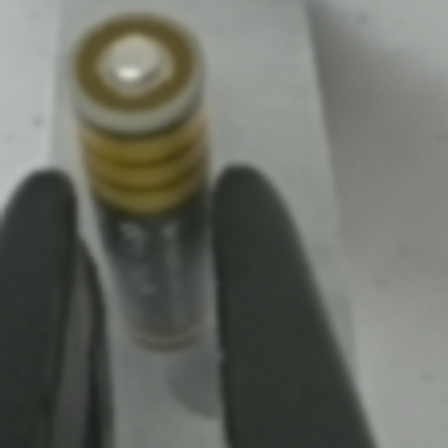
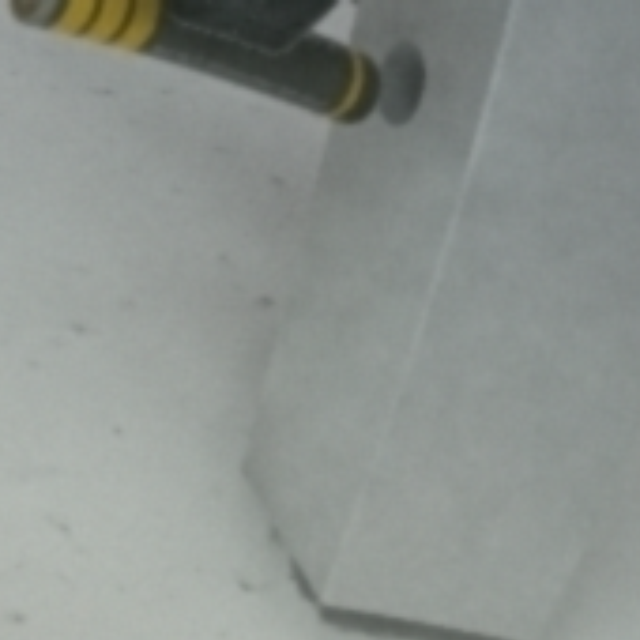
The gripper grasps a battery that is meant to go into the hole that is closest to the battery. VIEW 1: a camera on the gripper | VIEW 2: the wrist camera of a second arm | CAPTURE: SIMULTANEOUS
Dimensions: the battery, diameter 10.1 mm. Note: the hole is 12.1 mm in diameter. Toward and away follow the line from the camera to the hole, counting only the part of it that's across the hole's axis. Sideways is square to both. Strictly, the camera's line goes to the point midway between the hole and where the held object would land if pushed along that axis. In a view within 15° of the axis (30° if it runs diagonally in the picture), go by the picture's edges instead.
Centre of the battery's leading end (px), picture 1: (166, 312)
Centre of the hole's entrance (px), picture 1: (216, 371)
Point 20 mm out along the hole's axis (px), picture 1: (260, 273)
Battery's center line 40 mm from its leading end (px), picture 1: (137, 85)
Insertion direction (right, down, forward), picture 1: [-0.14, 0.63, 0.76]
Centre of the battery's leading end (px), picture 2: (359, 90)
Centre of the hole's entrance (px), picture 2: (400, 83)
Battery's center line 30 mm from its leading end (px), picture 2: (138, 12)
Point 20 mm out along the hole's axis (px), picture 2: (248, 42)
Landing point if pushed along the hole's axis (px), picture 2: (423, 110)
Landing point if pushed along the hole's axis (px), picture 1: (153, 352)

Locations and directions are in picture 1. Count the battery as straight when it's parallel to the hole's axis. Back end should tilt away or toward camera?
away

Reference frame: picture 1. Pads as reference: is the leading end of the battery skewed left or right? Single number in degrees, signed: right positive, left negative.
-2

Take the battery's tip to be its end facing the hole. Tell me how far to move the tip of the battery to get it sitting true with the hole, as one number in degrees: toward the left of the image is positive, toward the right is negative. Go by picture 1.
9°

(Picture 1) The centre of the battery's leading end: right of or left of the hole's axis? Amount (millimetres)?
Left, 7.4 mm

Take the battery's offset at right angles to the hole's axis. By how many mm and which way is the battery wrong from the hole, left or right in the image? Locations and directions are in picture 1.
7.4 mm left

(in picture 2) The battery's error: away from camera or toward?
Toward the camera.

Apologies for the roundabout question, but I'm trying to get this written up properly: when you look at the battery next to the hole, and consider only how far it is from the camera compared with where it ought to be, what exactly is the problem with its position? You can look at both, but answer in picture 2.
It's too close to the camera
